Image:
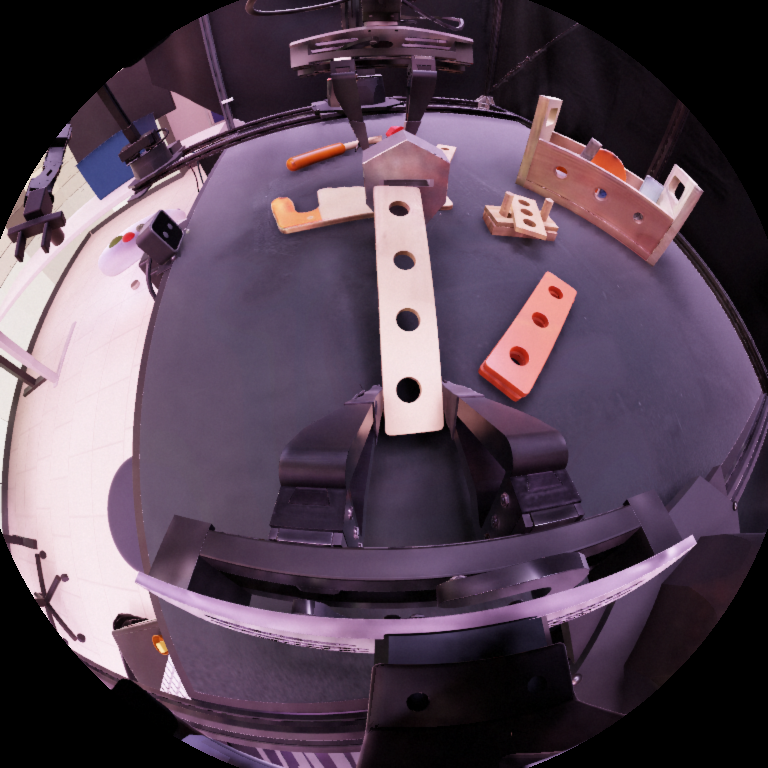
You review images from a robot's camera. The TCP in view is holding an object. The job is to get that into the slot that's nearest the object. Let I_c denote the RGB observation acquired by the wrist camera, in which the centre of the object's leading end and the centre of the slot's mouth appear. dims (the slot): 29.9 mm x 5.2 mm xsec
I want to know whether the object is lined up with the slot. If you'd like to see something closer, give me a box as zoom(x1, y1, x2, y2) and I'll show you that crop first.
zoom(280, 160, 470, 350)
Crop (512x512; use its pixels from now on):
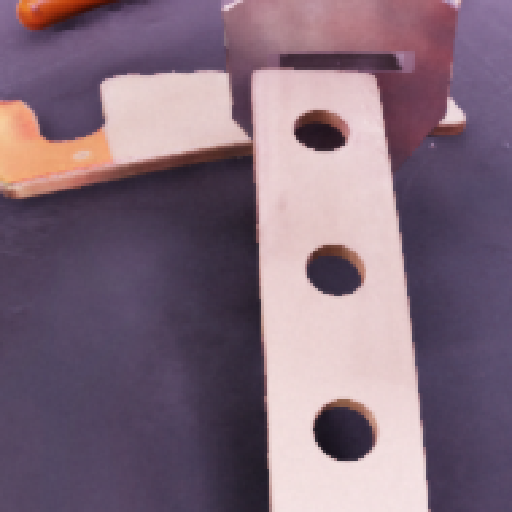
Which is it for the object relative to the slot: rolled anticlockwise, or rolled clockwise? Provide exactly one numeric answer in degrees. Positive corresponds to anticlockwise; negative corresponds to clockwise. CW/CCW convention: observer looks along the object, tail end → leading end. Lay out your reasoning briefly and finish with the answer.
Across its leading end, its midline runs from [252, 74] to [372, 78]
Matched to the slot, that would run from [252, 78] to [373, 75]
So it's rolled about 5° clockwise
Answer: -5
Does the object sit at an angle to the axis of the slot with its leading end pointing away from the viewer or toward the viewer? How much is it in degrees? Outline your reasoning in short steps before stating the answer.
If it were straight, the object would be seen about 26° from end-on
It's seen about 46° from end-on
Its tail end leans 46 - 26 = 20° away from the viewer, so its leading end points toward the viewer
Answer: toward, 20°
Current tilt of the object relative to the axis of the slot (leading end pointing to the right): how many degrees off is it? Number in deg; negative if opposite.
4
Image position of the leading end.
[313, 75]
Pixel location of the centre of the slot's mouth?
[341, 61]
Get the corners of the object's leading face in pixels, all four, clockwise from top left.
[253, 68], [374, 72], [371, 84], [252, 81]
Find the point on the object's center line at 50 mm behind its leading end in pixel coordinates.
[329, 243]
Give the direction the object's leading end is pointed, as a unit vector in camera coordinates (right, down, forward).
[-0.05, -1.00, 0.08]
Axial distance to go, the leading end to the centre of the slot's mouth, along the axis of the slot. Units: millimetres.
6.0 mm
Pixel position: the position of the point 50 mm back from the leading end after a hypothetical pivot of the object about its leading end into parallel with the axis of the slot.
[332, 186]
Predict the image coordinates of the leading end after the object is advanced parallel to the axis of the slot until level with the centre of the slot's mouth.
[311, 65]
